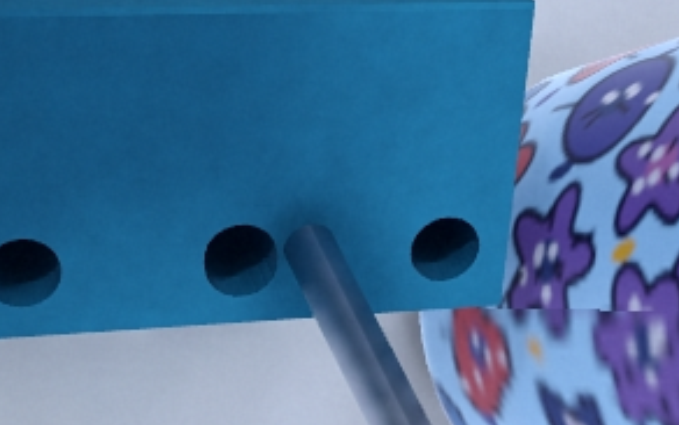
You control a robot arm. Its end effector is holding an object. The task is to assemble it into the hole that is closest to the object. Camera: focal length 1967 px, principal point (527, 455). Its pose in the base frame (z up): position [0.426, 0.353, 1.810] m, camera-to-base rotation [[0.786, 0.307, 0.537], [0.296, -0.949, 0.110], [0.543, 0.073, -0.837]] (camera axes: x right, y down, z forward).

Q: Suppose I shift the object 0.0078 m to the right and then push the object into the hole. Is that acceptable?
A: No. That move goes the wrong way. Tilt the object's tail end 9° toward the viewer, pivoting on its leading end. Shift the object 0.0078 m to the left. Then slide it straight in.
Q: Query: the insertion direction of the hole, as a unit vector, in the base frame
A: [0.00, 0.51, -0.86]
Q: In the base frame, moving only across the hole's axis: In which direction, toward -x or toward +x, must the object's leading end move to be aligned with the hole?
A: -x
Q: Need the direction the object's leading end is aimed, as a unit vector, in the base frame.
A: [-0.13, 0.57, -0.81]
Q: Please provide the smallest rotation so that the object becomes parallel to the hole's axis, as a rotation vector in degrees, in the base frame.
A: [-5, -7, -4]
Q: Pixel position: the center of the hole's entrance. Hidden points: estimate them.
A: (241, 261)
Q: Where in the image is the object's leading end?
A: (308, 244)
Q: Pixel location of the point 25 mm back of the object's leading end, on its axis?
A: (379, 380)
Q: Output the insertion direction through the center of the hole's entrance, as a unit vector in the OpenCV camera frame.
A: [-0.32, -0.55, 0.77]
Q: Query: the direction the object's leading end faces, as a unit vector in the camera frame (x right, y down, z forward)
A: [-0.38, -0.64, 0.67]
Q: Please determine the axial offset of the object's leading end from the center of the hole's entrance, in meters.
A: 0.0031 m
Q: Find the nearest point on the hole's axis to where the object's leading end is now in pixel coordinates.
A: (246, 273)
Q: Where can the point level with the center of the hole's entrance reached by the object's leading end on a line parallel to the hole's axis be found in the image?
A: (302, 232)
